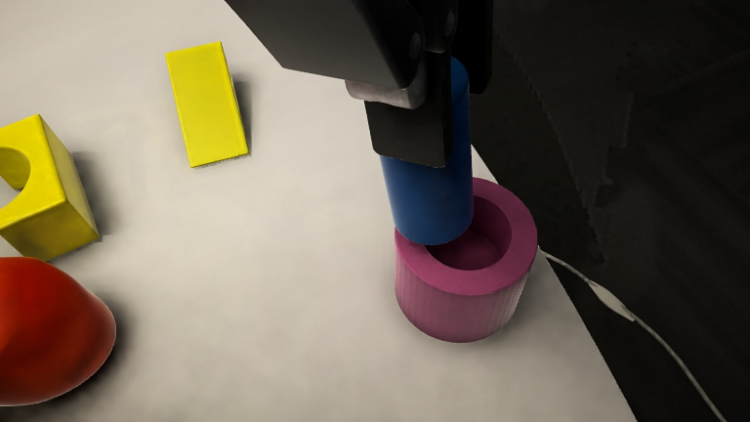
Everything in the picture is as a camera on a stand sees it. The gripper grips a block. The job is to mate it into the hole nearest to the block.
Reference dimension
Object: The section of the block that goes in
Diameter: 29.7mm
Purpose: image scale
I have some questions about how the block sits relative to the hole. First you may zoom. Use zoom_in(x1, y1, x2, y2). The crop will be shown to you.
zoom_in(270, 90, 540, 360)
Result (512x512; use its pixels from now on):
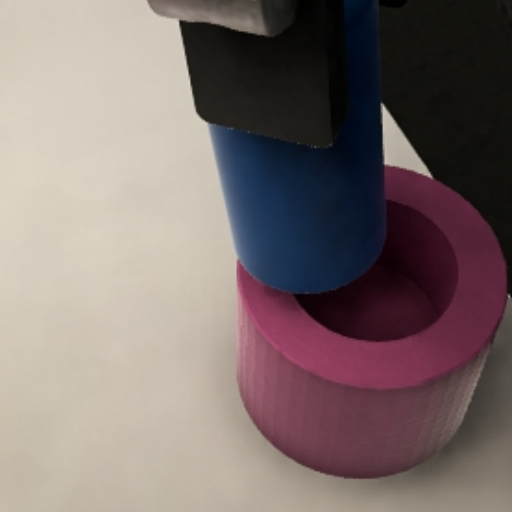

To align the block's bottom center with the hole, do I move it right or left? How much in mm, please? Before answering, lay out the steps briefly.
Bottom at [309, 233], hole at [371, 266]
Gap along the axis ≈ 7.3 mm
Pushed straight in, it lands at [307, 255]
Its miss has a component of 65.4 px left
Scale that way ≈ 5.15 px/mm
Offset = 65.4 / 5.15 = 12.7 mm
So: 12.7 mm right

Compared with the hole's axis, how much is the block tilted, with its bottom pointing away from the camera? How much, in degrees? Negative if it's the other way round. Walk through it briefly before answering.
Bottom at [309, 233]
20 mm back along its center line: [301, 163]
If it were straight, that would be at [316, 168]
The difference has a component of 3.6 px farther from the camera
At about 4.42 px/mm, that's 3.6 / 4.42 = 0.8 mm
Its back end leans asin(0.8 / 20) = 2° that way, so its bottom points closer to the camera
So: -2

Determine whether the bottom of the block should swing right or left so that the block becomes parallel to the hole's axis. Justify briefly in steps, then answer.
Bottom at [309, 233]
20 mm back along its center line: [301, 163]
If it were straight, that would be at [316, 168]
The difference has a component of 15.3 px left
At about 5.67 px/mm, that's 15.3 / 5.67 = 2.7 mm
Its back end leans asin(2.7 / 20) = 8° that way, so its bottom points right
So: left
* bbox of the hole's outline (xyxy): [286, 197, 457, 341]
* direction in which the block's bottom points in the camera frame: [0.15, 0.63, 0.77]
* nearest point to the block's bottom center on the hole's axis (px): [375, 245]
